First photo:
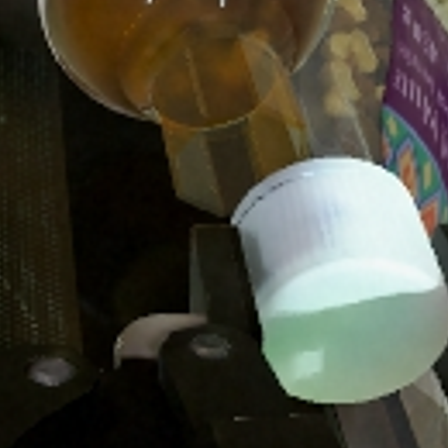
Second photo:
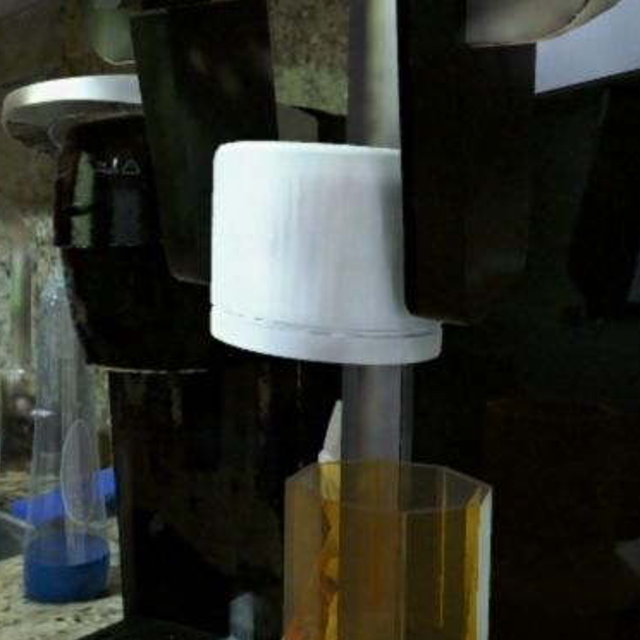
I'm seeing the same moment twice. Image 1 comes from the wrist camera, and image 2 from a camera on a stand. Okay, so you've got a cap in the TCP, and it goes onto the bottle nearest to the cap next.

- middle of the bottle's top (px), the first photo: (240, 162)
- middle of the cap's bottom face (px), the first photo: (321, 232)
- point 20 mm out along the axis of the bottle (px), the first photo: (263, 242)
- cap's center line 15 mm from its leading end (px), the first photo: (334, 296)
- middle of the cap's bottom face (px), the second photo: (324, 339)
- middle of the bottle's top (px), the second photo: (387, 482)
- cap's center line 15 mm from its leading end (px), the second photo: (334, 228)
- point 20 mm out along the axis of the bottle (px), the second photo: (390, 326)
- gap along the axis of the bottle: 17.7 mm
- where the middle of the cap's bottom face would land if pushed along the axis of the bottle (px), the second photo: (322, 468)
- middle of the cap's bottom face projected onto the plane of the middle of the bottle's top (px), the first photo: (296, 162)
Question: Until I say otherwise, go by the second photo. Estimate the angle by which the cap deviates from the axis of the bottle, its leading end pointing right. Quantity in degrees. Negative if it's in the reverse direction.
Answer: -5
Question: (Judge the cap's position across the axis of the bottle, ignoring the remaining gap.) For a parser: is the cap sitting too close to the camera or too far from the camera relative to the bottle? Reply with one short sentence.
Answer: It is too far from the camera.
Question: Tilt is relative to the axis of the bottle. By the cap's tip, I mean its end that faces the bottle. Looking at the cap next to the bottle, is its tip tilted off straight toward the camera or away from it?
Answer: Its tip is tilted off away from the camera.
